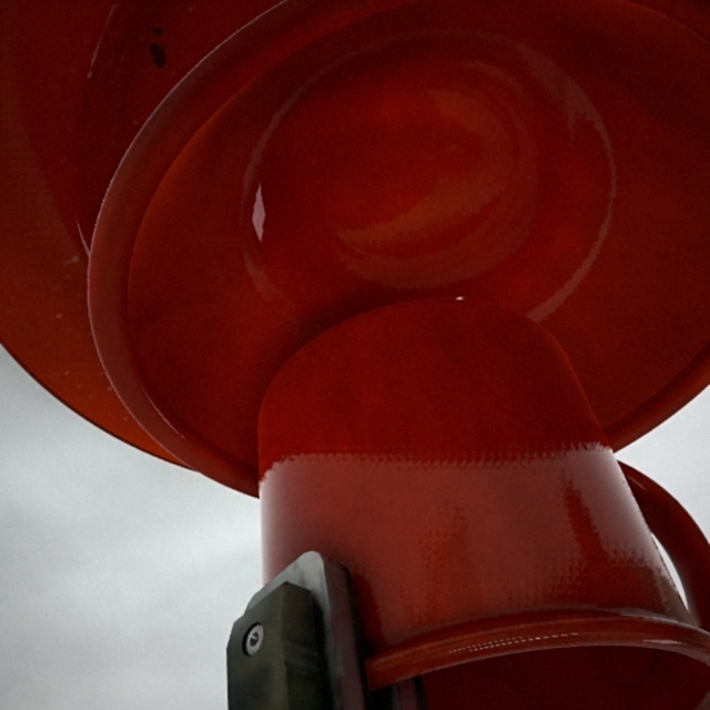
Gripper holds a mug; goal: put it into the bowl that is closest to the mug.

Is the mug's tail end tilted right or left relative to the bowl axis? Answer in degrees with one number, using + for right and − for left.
-0.9

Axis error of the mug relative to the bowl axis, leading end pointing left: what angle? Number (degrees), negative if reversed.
-0.9

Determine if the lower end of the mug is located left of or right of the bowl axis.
left

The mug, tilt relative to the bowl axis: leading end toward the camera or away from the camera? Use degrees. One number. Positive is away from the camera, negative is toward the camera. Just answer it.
-0.5

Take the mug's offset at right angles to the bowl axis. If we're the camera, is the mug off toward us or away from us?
away from us

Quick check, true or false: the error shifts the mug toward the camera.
False
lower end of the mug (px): x=414, y=409
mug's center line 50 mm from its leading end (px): x=457, y=590
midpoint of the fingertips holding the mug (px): x=314, y=588
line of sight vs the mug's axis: 51.6°
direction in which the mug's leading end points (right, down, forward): [-0.13, -0.72, 0.68]

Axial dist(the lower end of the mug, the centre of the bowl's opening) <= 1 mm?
no
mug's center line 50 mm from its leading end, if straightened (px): x=461, y=589
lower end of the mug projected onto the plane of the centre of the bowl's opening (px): x=411, y=397
